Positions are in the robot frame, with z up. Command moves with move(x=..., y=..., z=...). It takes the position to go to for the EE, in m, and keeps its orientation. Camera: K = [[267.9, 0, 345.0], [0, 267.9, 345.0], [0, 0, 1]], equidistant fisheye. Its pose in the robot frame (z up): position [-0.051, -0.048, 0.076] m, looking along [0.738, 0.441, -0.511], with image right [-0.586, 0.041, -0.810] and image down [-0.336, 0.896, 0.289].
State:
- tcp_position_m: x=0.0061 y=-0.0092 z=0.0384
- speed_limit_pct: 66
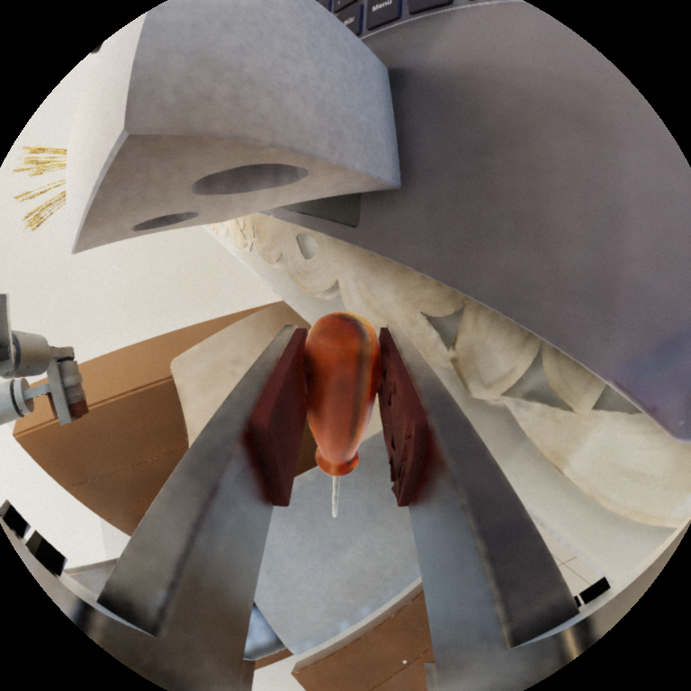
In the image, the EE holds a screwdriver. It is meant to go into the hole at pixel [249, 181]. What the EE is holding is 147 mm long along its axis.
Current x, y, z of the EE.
x=0.0061 y=-0.0092 z=0.0384
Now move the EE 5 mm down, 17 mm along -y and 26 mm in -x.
move(x=-0.0199, y=-0.0262, z=0.0334)
